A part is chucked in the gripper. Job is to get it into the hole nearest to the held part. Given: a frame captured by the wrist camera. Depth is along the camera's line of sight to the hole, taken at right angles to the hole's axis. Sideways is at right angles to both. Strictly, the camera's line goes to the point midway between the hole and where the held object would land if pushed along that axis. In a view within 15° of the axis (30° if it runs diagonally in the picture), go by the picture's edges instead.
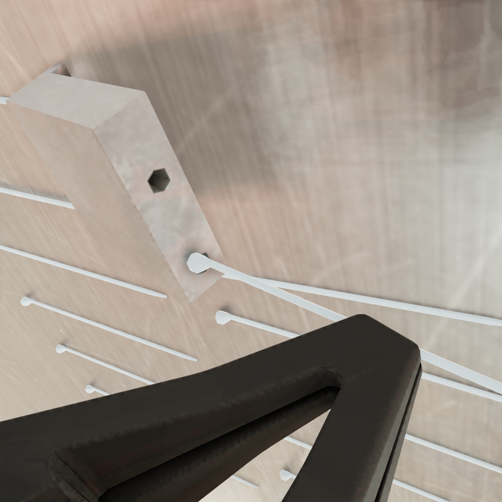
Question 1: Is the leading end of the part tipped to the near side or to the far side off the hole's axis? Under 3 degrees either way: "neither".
Near side
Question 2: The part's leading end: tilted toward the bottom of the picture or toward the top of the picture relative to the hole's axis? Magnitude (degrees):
3 degrees down
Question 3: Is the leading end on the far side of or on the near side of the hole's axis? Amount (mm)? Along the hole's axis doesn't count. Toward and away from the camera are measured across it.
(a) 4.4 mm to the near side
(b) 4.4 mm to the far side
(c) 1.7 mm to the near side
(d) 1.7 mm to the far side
a
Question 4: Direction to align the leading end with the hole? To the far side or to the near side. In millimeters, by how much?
4.4 mm to the far side
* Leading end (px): (190,259)
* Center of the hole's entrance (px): (201,263)
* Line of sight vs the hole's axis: 42 degrees
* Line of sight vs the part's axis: 48 degrees
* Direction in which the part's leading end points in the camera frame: [-0.74, -0.29, 0.60]
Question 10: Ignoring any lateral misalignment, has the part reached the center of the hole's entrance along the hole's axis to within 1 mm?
Yes
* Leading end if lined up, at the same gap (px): (203,264)
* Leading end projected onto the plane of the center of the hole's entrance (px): (188,259)
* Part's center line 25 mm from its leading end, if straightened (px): (256,295)
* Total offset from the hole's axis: 4.4 mm
